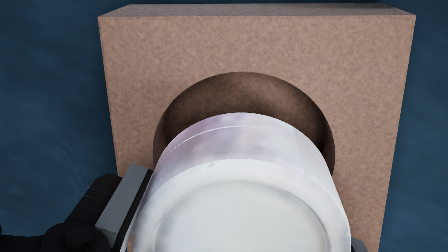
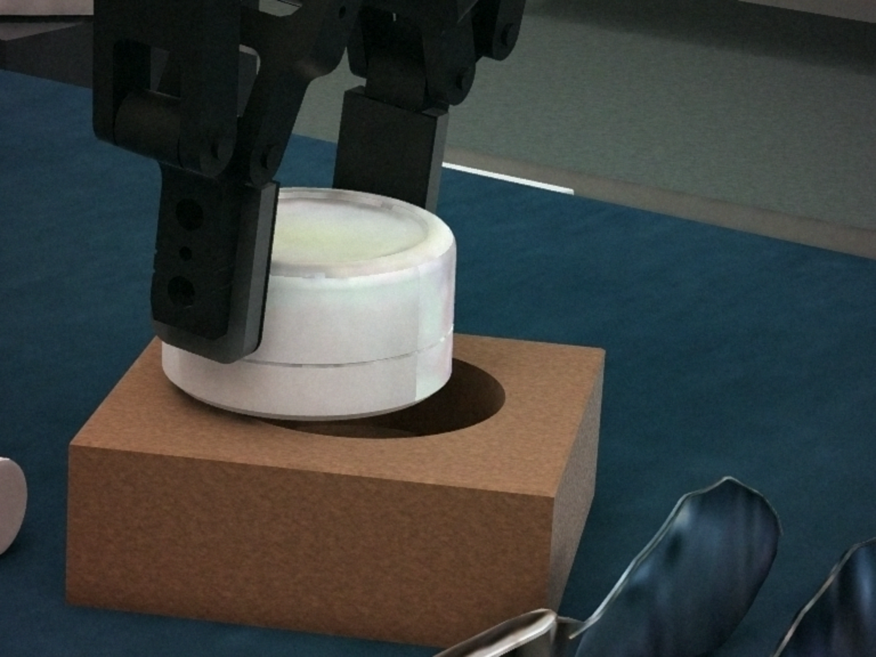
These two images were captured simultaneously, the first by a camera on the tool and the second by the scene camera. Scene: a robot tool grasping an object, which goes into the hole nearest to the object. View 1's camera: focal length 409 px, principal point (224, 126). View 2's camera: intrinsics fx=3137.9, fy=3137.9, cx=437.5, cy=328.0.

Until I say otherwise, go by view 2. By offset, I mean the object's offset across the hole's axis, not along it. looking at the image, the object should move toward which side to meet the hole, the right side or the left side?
the right side
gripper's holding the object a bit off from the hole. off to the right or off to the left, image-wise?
to the left
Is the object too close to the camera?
No.
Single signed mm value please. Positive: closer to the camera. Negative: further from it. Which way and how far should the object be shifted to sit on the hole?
2.3
